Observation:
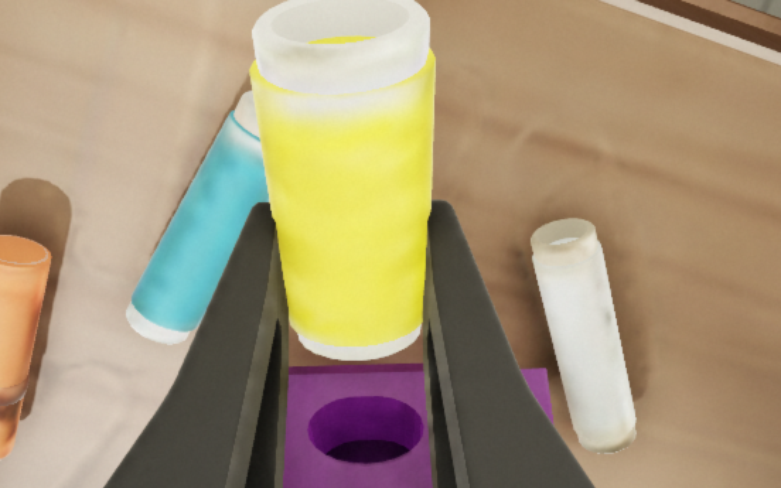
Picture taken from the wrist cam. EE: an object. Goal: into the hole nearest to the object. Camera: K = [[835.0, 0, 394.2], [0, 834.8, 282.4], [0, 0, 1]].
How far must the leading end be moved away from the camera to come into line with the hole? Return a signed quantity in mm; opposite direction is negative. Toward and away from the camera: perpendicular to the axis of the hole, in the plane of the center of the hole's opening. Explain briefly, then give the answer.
Leading end at (359, 333), hole at (365, 429)
Gap along the axis ≈ 32.9 mm
Pushed straight in, it lands at (366, 413)
Its miss has a component of 15.7 px away from the camera
Scale that way ≈ 5.03 px/mm
Offset = 15.7 / 5.03 = 3.1 mm
Final answer: -3.1
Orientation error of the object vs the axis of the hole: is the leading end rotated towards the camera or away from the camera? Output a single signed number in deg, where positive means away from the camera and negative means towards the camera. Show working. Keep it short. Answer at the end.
If it were straight, the object would be seen about 27° from end-on
It's seen about 36° from end-on
Its tail end leans 36 - 27 = 9° away from the camera, so its leading end points towards the camera
Final answer: -9
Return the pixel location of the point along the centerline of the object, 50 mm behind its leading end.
(337, 63)
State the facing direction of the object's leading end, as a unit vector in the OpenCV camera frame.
[0.01, 0.63, 0.77]
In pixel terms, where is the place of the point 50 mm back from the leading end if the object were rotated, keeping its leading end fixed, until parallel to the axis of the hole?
(341, 111)
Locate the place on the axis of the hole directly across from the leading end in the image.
(359, 351)
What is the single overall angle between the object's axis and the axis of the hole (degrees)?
9 degrees
